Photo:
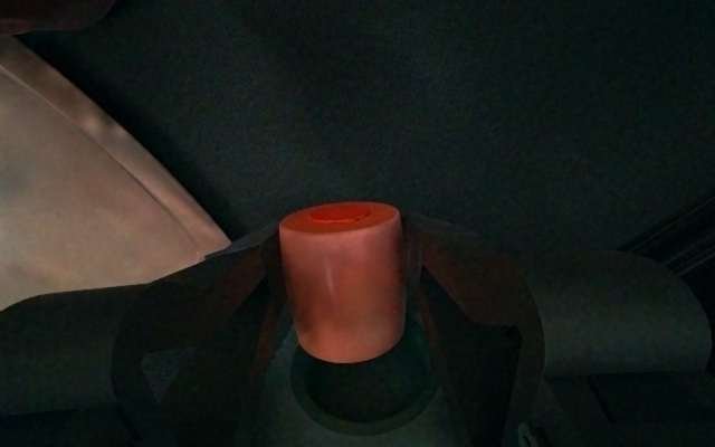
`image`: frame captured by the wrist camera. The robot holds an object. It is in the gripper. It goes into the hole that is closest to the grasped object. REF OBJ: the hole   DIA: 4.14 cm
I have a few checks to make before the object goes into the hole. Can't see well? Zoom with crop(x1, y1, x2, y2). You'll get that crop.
crop(150, 87, 510, 447)
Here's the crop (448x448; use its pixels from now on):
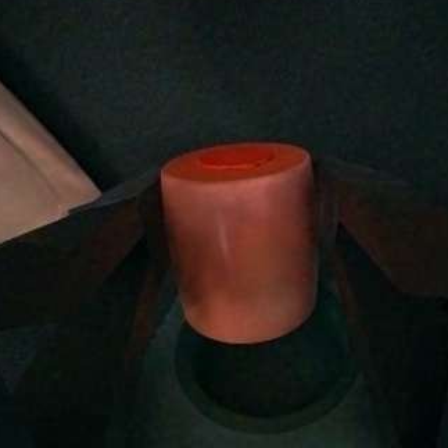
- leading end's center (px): [250, 298]
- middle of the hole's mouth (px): [267, 338]
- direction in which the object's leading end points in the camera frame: [0.08, 0.96, 0.28]
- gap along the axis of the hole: 5.9 mm
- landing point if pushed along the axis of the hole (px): [252, 314]
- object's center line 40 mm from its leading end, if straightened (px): [232, 168]

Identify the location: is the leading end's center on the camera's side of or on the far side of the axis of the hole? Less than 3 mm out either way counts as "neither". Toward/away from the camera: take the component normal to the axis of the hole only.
far side

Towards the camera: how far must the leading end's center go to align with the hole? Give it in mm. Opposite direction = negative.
8.6

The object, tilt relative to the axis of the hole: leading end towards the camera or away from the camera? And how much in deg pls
towards, 10.3°

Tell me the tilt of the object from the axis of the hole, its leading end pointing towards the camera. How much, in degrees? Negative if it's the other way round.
10.3

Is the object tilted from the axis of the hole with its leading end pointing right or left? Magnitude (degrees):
left, 1.3°

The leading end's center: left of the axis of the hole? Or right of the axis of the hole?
left

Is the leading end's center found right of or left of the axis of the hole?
left
